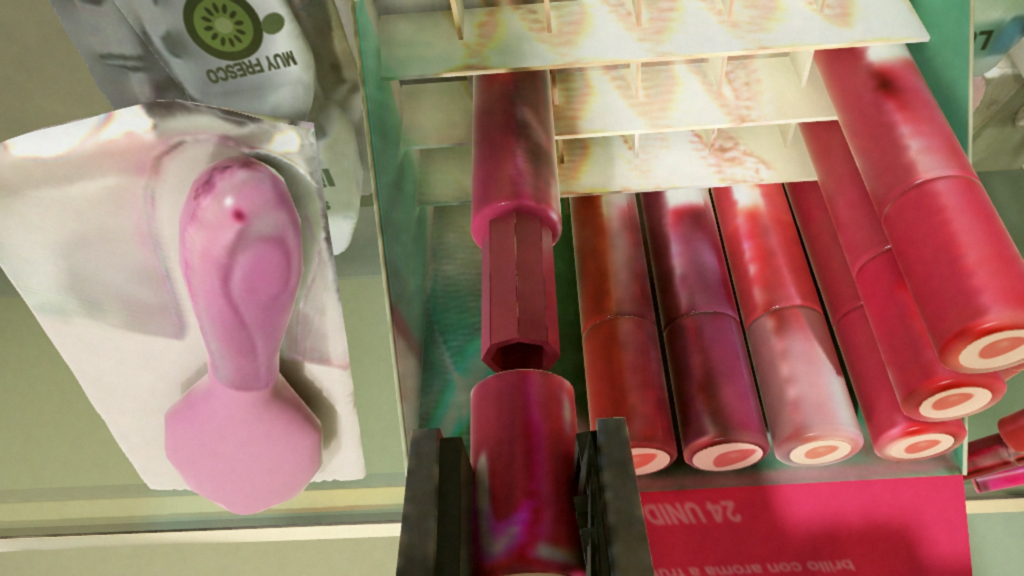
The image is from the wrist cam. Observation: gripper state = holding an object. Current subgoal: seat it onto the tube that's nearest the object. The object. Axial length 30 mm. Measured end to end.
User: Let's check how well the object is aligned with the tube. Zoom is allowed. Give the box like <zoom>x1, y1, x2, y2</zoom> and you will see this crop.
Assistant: <zoom>330, 206, 700, 576</zoom>
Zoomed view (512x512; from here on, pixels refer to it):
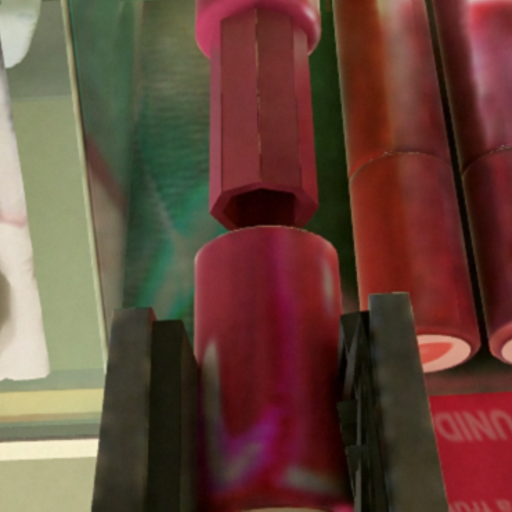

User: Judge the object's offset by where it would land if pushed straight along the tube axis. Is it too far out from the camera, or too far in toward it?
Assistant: Too far out from the camera, 3.4 mm.

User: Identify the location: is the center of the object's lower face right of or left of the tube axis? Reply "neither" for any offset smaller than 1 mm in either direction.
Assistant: neither
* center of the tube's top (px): (263, 210)
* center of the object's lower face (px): (266, 258)
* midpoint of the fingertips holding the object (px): (267, 347)
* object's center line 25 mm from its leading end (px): (274, 473)
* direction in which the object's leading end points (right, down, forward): [-0.03, -0.81, 0.58]
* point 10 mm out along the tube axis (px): (266, 287)
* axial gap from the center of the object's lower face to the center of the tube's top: 4.6 mm
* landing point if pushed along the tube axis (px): (264, 224)
